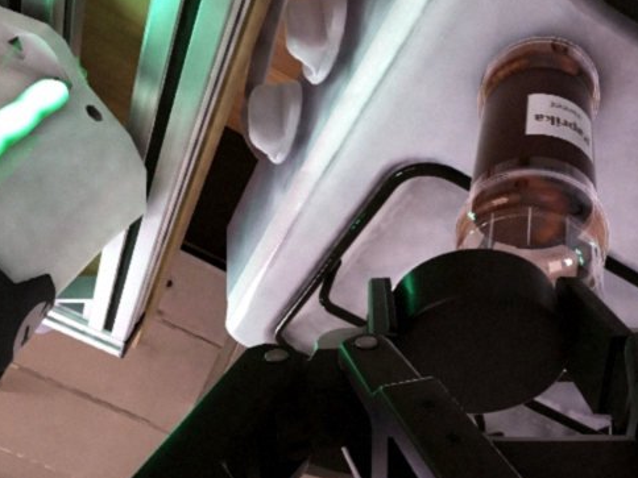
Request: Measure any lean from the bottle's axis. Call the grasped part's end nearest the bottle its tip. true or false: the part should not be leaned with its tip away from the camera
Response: true

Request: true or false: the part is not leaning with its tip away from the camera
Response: false

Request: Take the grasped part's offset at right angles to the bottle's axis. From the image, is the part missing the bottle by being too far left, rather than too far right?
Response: Yes

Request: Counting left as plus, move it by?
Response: -15.6 mm

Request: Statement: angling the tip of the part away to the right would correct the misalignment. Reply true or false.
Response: true

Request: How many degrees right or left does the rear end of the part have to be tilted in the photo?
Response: 12° left.

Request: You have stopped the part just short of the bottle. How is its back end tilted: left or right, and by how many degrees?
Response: Right, 12°
